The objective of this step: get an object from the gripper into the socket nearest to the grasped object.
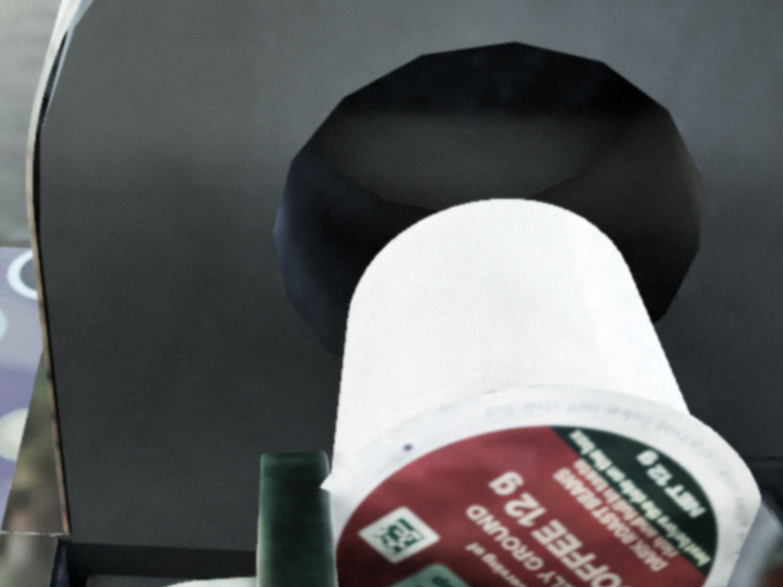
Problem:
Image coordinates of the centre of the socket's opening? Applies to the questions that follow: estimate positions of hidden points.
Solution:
(485, 237)
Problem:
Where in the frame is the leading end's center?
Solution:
(487, 308)
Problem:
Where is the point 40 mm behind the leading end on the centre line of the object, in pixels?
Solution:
(518, 531)
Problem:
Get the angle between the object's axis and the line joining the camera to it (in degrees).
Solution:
38°
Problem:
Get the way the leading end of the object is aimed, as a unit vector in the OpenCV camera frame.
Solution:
[0.02, -0.72, 0.69]
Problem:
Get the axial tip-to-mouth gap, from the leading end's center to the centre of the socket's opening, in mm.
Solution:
9.8 mm
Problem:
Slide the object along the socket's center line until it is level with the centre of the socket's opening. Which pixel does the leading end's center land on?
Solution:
(483, 263)
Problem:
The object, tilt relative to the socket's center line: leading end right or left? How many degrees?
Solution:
Left, 1°
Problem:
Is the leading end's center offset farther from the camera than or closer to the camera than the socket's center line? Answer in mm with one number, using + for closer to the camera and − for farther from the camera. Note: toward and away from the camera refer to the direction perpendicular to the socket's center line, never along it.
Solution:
-4.2
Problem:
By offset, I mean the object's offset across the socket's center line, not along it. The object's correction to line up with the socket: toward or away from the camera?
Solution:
Toward
